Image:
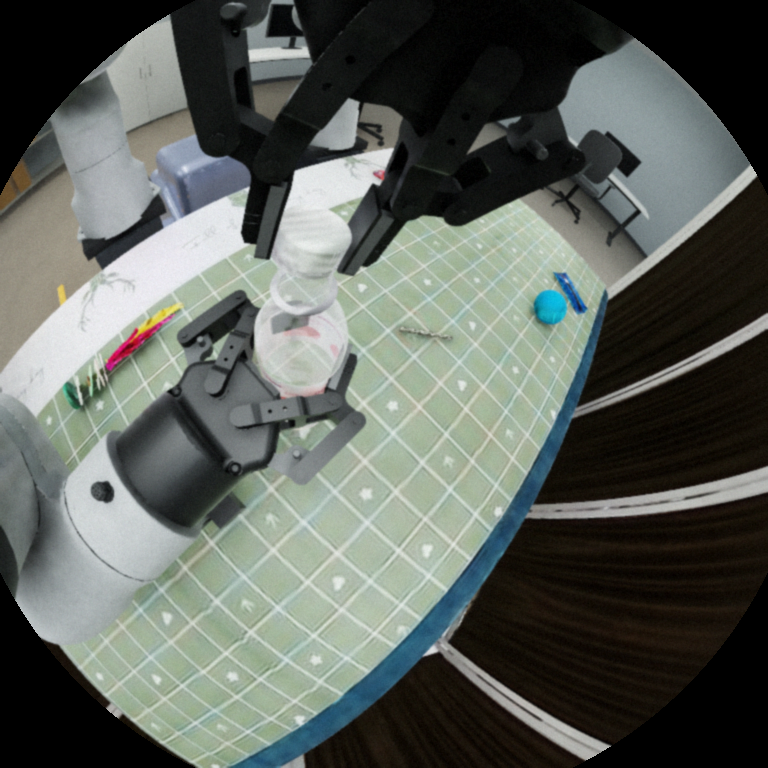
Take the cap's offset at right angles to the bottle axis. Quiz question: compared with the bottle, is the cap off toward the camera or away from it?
Away from it
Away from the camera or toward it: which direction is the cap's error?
Away from the camera.
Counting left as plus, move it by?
-0.7 mm
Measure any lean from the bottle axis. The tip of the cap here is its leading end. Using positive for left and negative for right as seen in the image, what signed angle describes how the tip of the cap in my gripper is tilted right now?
12°
